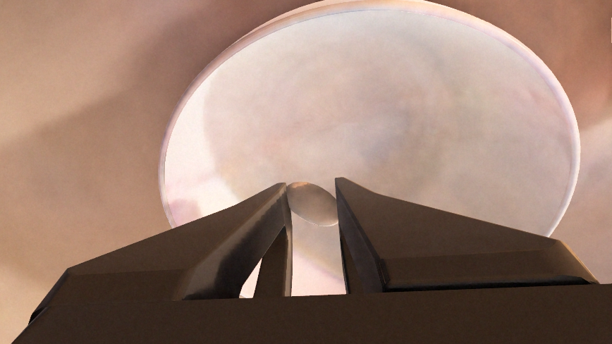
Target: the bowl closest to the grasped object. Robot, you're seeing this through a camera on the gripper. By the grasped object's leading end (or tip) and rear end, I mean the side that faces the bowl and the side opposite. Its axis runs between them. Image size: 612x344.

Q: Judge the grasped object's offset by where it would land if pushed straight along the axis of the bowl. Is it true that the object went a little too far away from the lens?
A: No
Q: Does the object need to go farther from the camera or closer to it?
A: Farther from the camera, by 6.2 mm.
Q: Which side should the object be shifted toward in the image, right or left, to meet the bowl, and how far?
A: Right, 10.2 mm
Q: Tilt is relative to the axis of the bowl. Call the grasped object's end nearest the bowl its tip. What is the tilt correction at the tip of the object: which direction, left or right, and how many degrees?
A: Right, 7°
